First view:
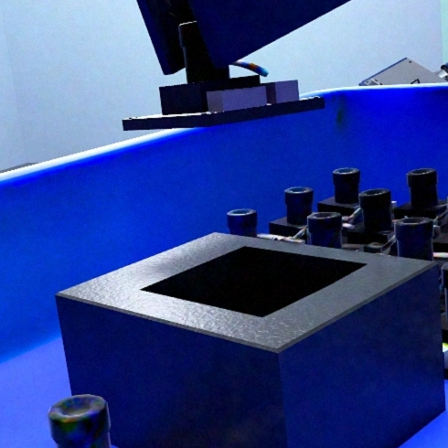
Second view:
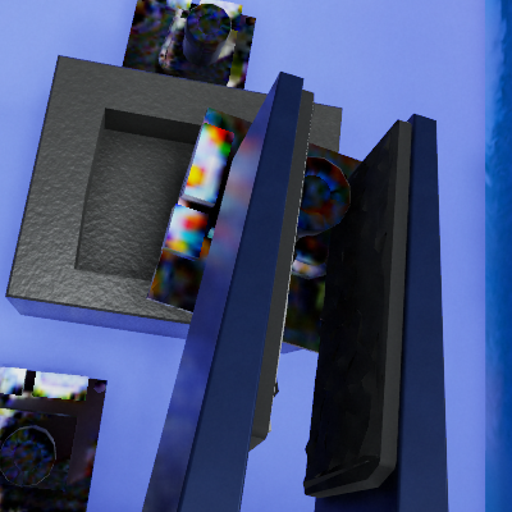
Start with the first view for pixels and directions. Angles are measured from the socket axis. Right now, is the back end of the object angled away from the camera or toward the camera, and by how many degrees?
Away from the camera, 4 degrees
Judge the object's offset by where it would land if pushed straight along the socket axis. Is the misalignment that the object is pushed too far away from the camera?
Yes
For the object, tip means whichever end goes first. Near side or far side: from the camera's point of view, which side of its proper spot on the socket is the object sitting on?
Far side
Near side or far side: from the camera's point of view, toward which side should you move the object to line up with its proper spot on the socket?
Near side
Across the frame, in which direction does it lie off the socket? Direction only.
left
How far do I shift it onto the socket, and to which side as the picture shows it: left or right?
3.7 mm to the right
